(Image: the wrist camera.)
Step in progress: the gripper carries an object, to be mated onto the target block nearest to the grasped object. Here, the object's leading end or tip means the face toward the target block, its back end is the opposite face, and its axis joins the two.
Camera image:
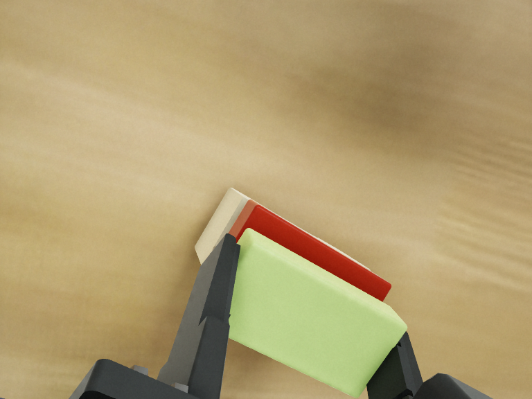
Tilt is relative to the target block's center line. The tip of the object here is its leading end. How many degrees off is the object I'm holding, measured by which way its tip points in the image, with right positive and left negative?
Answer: 4°
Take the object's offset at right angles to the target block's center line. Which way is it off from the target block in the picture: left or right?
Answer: Left
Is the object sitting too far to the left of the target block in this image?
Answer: Yes
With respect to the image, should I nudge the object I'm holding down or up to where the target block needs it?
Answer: up
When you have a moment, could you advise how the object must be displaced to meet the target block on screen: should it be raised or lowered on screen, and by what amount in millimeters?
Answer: Raised, 5.4 mm
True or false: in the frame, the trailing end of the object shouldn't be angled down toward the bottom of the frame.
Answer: True
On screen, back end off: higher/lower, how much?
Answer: Lower, 6°
